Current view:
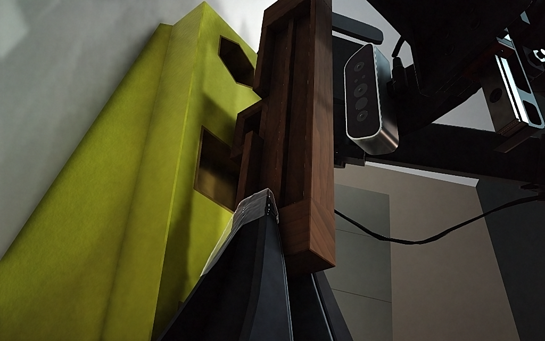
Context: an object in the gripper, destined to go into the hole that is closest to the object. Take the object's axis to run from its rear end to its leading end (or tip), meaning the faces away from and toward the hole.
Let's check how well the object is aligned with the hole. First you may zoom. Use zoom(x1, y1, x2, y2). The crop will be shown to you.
zoom(130, 40, 390, 300)
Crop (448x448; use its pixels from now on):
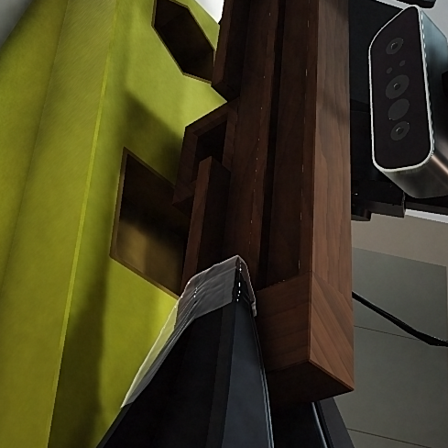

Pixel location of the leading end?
[218, 196]

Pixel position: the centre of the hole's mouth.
[171, 237]

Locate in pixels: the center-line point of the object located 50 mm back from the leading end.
[374, 117]

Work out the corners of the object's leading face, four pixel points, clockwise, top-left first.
[184, 126], [259, 189], [253, 266], [171, 205]

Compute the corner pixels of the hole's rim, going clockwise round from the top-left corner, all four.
[127, 153], [217, 222], [215, 320], [114, 254]

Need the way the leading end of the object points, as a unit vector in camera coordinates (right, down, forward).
[-0.76, 0.36, 0.55]

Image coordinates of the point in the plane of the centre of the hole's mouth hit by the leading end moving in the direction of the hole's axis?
[209, 201]

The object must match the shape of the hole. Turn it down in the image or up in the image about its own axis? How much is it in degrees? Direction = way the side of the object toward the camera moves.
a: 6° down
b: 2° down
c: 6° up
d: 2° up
b

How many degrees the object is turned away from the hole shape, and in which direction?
2° clockwise

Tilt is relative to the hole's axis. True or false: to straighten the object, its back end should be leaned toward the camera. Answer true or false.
false

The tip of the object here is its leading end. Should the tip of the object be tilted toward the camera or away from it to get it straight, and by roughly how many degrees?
Toward the camera, 5°

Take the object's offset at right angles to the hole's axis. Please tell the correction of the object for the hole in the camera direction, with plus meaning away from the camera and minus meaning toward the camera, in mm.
-24.4 mm

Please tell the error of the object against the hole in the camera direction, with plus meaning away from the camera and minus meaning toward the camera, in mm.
+24.4 mm

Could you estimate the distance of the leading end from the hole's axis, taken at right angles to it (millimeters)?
24.7 mm
